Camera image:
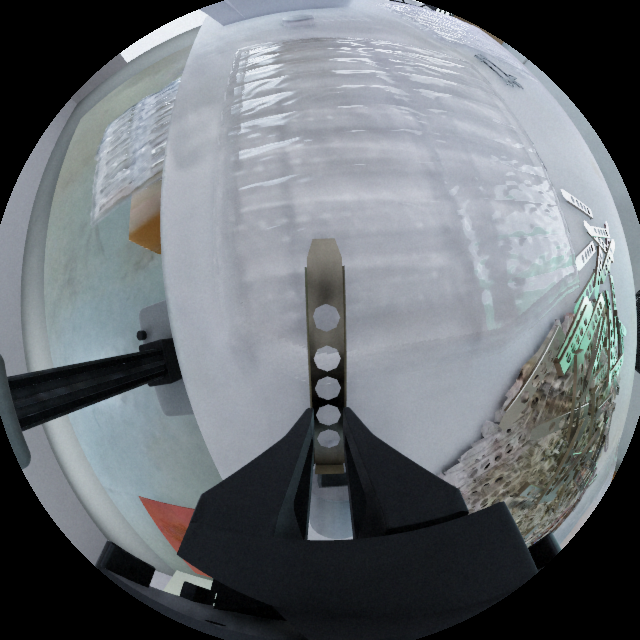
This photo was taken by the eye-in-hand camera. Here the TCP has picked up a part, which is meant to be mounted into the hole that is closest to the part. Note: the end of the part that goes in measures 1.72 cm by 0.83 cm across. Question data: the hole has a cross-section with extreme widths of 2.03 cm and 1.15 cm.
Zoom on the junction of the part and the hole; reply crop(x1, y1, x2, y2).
crop(250, 380, 390, 520)
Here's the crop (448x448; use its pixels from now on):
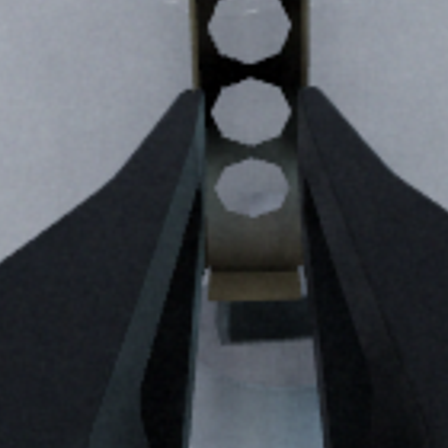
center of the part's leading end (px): (254, 285)
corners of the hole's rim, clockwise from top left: (224, 301), (337, 294), (347, 333), (225, 341)
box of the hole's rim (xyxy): [224, 294, 347, 341]
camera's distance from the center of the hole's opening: 13.7 cm
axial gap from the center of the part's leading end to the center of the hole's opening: 5.7 mm
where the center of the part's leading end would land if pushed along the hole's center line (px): (255, 308)

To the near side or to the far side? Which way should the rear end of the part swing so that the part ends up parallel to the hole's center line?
far side

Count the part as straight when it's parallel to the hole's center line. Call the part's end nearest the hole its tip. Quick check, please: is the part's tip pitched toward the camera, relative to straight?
No

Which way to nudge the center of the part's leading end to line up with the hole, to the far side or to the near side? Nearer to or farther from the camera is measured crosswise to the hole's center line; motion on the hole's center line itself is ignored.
near side

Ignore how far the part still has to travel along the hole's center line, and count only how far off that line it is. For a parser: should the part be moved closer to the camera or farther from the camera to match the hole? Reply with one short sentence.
It should be moved closer to the camera.
